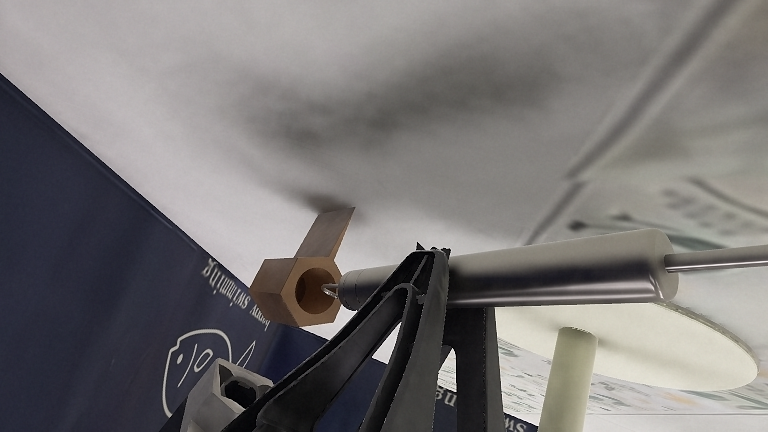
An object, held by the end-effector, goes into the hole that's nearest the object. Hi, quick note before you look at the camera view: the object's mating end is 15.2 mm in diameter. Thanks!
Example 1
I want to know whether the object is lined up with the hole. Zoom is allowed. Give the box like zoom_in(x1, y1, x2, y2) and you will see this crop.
zoom_in(270, 230, 410, 370)
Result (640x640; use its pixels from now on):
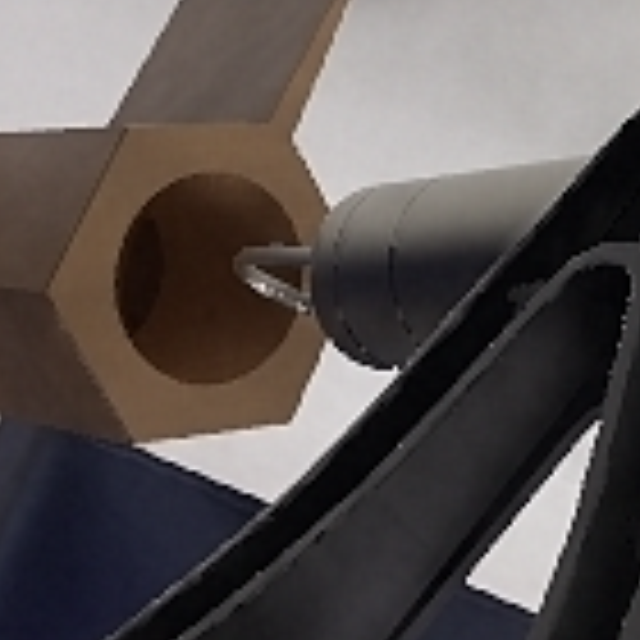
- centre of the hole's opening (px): (212, 277)
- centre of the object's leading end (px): (265, 287)
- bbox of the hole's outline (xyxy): [114, 171, 303, 385]
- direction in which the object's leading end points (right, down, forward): [-0.65, 0.18, 0.73]
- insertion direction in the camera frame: [-0.60, 0.10, 0.80]
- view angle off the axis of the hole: 28.0°
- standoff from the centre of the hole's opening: 10.1 mm
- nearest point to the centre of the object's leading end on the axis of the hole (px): (265, 282)

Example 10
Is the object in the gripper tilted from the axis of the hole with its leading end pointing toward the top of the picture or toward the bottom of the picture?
down

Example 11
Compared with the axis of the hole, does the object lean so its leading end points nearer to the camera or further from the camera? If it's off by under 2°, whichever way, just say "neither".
nearer

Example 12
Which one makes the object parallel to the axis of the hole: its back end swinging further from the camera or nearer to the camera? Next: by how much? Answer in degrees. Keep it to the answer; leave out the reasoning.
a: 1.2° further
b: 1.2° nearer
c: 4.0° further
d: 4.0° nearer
d

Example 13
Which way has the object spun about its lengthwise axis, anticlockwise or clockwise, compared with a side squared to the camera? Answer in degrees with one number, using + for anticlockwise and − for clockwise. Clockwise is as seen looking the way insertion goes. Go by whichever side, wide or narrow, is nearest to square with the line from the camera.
-28.9

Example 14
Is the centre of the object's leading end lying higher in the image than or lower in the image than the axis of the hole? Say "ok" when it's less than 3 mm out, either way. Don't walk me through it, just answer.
ok

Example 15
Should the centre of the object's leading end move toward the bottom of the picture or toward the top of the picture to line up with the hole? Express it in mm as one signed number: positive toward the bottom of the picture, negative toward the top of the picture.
-0.5
